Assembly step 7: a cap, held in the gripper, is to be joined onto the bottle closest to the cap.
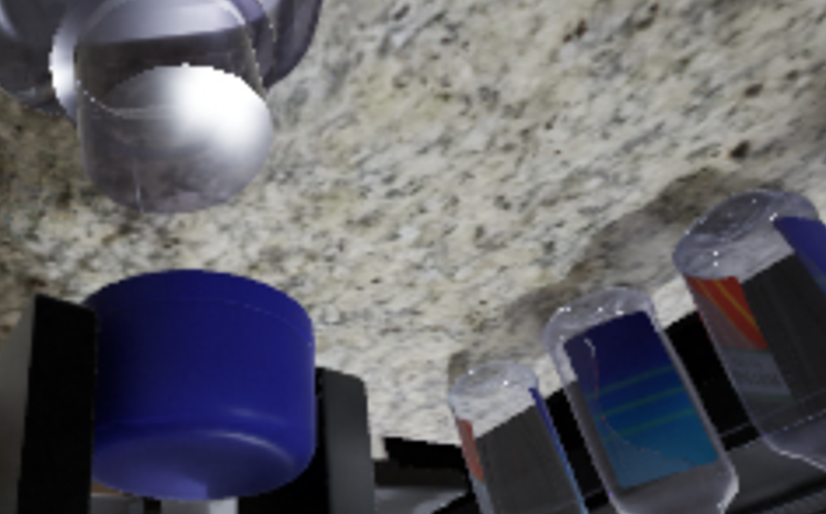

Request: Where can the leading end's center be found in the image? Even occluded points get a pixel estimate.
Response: (192, 335)
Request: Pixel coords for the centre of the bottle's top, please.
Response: (177, 148)
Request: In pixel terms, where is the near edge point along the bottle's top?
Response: (165, 65)
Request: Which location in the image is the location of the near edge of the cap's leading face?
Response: (178, 266)
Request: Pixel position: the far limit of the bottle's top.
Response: (186, 214)
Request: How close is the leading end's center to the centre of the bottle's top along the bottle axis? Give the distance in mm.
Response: 23.8 mm
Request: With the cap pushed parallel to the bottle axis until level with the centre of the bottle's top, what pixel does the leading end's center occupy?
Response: (170, 195)
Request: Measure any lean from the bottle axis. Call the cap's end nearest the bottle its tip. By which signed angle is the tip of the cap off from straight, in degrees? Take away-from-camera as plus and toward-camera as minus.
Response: -3°
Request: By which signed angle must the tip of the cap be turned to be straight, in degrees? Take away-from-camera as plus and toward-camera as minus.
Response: +3°
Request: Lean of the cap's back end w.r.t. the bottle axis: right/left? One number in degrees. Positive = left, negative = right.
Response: 9
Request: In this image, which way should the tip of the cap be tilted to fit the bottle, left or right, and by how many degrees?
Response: Left, 9 degrees
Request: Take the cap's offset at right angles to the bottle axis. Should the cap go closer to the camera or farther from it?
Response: Closer
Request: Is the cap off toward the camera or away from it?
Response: away
